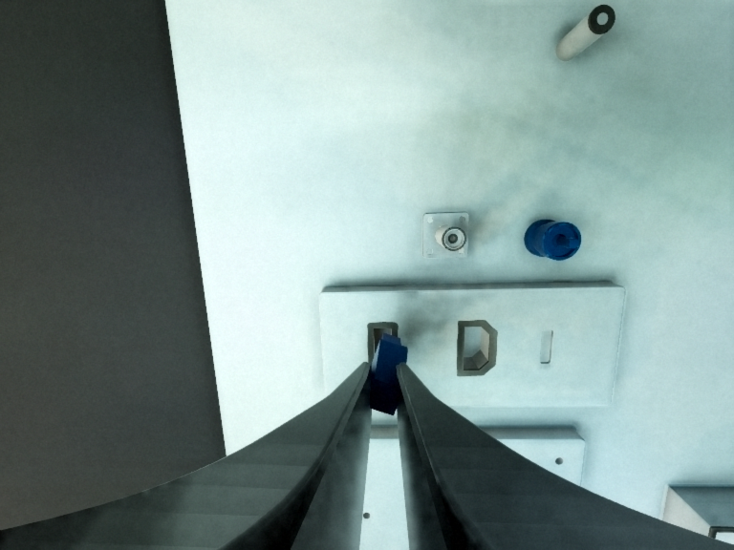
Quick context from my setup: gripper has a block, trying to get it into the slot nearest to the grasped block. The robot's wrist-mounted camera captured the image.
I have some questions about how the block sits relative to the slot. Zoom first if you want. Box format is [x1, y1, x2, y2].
[320, 300, 440, 420]
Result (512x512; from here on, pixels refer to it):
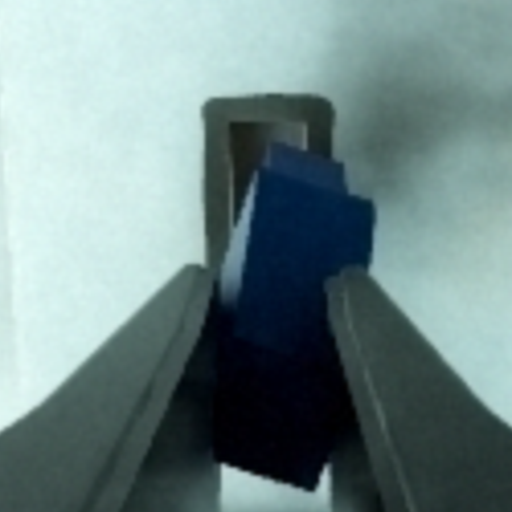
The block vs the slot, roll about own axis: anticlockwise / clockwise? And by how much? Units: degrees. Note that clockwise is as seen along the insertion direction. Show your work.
Across its leading end, its midline runs from (238, 233) to (311, 255)
Matched to the slot, that would run from (237, 244) to (313, 244)
So it's rolled about 19° clockwise
So: clockwise, 19 deg
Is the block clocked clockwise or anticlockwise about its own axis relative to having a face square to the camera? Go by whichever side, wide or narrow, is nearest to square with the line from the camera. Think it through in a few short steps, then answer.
Across its leading end, its midline runs from (238, 233) to (311, 255)
Square to the camera, that would run from (237, 243) to (313, 245)
So it's rolled about 17° clockwise
So: clockwise
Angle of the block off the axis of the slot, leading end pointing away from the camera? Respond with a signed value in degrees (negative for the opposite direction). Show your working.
If it were straight, the block would be seen about 26° from end-on
It's seen about 27° from end-on
Its rear end leans 27 - 26 = 1° further from the camera, so its leading end points nearer to the camera
So: -1
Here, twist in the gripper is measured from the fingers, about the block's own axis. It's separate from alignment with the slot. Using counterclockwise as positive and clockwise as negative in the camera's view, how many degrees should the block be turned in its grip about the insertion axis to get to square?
+19°
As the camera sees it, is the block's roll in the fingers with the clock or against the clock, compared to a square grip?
with the clock
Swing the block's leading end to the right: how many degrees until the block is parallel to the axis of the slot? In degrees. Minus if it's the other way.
-1
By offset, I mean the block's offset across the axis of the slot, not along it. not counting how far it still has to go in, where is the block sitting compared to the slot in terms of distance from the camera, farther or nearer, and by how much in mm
nearer, 1.9 mm
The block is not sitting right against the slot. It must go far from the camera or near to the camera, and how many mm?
Far from the camera, by 1.9 mm.
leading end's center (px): (275, 244)
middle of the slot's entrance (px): (269, 217)
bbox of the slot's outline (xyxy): [226, 120, 311, 312]
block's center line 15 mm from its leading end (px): (274, 335)
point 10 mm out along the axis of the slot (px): (270, 267)
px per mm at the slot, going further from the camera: 9.9
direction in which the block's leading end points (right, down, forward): [0.06, -0.22, 0.97]
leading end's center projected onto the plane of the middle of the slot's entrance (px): (274, 199)
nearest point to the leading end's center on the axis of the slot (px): (270, 264)
